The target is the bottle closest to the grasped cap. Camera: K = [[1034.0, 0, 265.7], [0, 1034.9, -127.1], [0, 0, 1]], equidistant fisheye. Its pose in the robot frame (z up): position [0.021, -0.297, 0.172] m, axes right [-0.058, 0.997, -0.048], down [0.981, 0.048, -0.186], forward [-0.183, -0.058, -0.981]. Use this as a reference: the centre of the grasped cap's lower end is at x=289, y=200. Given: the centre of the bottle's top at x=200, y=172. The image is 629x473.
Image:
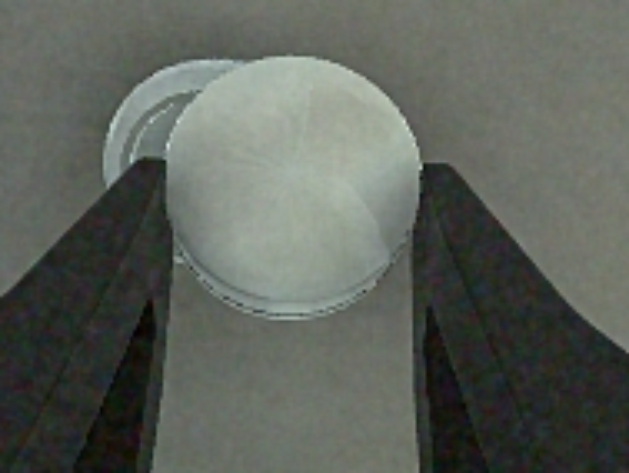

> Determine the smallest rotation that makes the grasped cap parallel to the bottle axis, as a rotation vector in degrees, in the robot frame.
[2, 21, 0]
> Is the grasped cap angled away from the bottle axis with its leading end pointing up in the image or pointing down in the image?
Down
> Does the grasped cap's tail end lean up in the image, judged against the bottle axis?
Yes
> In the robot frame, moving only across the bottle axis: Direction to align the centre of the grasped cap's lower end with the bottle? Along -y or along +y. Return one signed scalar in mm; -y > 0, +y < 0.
+11.8
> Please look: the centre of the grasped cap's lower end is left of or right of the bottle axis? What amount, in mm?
11.7 mm right
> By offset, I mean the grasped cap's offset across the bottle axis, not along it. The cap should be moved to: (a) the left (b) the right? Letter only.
a
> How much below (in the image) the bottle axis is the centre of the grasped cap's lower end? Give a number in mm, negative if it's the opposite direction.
+1.7
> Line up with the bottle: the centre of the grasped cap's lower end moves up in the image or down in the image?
Up
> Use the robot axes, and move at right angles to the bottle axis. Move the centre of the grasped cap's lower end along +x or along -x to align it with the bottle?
-x
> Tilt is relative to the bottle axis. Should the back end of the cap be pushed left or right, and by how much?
Left, 3°
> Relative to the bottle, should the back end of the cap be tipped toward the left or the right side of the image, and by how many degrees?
Toward the left side, 3 degrees
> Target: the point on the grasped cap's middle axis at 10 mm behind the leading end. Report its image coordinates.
x=292, y=178
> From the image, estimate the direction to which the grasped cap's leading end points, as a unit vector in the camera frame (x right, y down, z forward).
[-0.01, 0.52, 0.85]
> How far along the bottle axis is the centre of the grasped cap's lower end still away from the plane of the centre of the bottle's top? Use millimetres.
Hard to tell when looking along the axis: about 6 to 20 mm. A look from the side would settle it.
